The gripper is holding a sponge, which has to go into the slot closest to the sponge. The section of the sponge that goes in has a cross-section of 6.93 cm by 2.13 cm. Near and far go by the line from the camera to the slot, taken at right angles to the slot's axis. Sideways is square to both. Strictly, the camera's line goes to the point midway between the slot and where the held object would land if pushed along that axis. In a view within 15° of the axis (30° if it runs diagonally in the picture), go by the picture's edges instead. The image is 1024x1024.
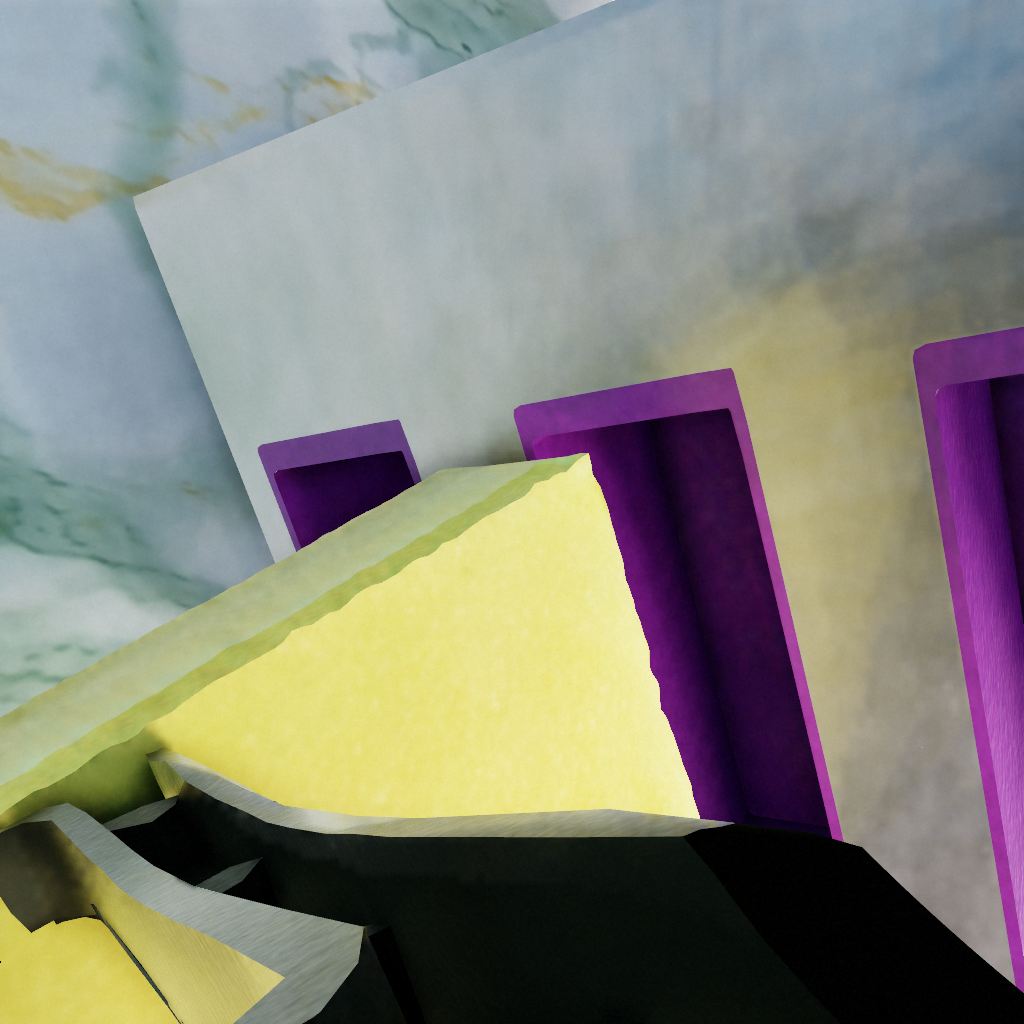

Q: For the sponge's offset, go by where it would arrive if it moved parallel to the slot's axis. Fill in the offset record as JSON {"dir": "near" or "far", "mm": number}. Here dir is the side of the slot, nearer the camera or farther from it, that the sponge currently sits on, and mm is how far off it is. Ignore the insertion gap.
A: {"dir": "far", "mm": 6.1}

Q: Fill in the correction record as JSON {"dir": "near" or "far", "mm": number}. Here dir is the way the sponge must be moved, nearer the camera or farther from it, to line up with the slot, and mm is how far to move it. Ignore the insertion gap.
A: {"dir": "near", "mm": 6.1}

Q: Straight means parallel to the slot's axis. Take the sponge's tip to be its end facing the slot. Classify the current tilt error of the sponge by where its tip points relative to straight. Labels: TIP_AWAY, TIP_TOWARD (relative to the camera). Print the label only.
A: TIP_TOWARD

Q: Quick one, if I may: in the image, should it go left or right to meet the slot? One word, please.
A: right

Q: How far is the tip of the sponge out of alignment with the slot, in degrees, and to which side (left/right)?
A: 8 degrees, right

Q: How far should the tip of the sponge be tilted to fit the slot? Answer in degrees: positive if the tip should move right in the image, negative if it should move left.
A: -8°
